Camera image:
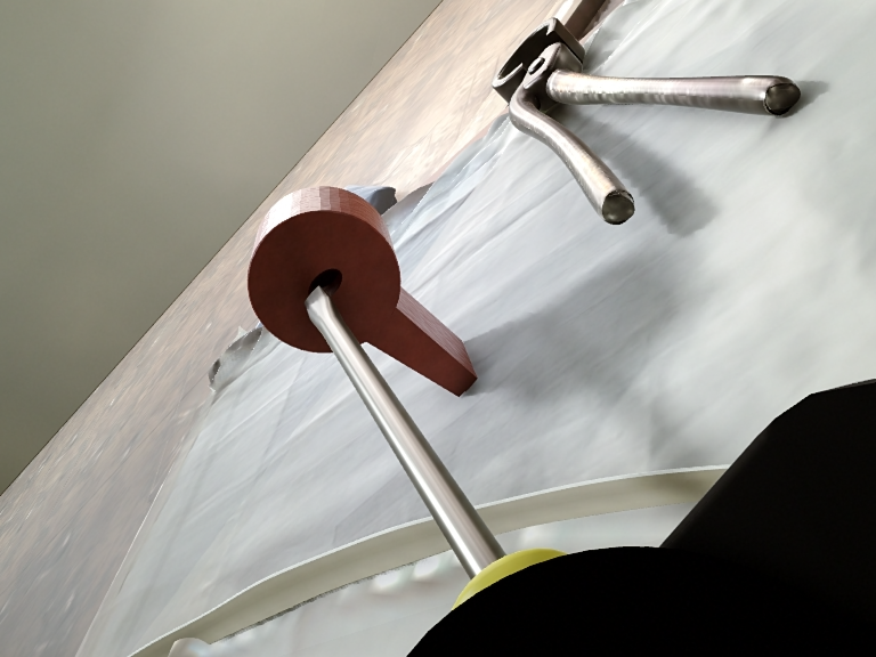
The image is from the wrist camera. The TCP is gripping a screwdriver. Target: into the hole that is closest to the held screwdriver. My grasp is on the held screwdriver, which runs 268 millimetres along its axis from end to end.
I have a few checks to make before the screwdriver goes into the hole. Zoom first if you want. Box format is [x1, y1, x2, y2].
[250, 220, 370, 340]
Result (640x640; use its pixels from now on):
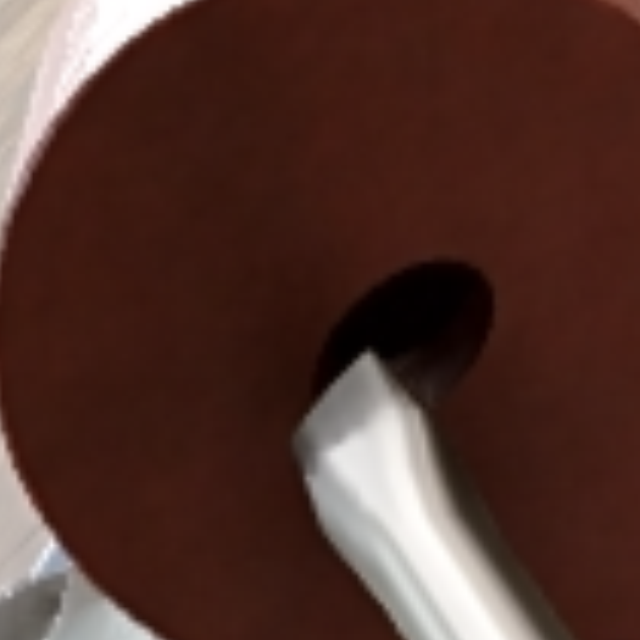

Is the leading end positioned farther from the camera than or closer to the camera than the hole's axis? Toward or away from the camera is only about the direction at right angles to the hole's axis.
Farther

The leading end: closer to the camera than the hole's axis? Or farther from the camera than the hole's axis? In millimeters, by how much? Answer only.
2.7 mm farther

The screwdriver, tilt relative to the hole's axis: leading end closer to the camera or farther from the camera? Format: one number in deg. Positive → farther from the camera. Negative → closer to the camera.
2

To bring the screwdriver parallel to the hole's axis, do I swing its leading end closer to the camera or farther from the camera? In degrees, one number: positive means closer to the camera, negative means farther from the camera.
2

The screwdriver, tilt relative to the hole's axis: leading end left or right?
Left

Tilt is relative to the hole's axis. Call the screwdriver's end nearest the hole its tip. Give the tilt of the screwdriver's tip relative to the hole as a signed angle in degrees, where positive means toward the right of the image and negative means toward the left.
-12°

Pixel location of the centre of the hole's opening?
(403, 347)

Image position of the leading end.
(331, 398)

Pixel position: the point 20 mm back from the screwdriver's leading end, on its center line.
(405, 512)

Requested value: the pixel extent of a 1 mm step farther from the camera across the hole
15.4

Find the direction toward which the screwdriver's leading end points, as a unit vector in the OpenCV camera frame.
[-0.35, -0.36, 0.86]

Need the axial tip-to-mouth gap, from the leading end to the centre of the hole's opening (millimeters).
1.7

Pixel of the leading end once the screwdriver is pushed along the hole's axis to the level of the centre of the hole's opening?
(331, 389)

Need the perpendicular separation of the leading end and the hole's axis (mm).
5.1
